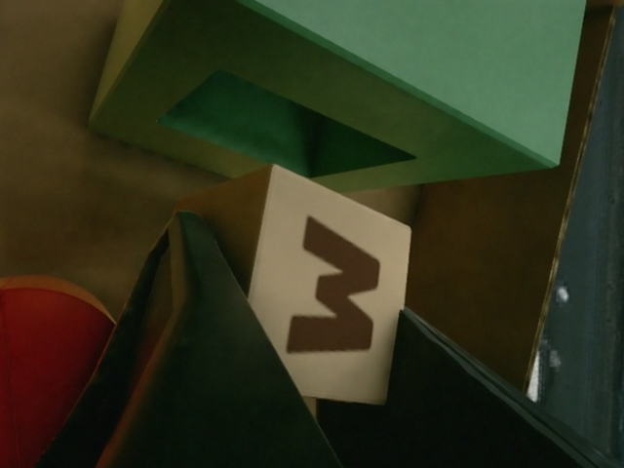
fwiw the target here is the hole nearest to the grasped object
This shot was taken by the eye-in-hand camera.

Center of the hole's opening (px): (277, 138)
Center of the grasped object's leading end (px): (290, 212)
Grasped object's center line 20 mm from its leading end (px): (271, 325)
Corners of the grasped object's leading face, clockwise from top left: (174, 199), (273, 160), (413, 226), (301, 244)
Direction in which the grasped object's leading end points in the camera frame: [0.15, -0.95, 0.27]
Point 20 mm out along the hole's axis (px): (251, 246)
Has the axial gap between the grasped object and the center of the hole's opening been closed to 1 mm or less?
No
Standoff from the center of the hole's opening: 12.5 mm
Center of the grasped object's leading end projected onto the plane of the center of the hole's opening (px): (306, 145)
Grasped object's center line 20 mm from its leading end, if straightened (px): (264, 324)
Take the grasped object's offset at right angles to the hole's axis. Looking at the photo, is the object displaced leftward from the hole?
No
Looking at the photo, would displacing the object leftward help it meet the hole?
Yes
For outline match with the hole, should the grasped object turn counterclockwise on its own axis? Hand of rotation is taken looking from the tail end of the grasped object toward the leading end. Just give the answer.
Yes
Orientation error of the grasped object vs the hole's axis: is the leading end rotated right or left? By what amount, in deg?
Left, 3.0°
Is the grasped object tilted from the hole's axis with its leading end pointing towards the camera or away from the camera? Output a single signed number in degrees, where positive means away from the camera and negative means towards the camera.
9.2
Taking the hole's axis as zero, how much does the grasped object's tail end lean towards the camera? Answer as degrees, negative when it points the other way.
9.2
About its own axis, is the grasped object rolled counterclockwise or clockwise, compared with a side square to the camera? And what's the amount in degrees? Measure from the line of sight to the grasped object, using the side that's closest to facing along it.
Clockwise, 35.2°
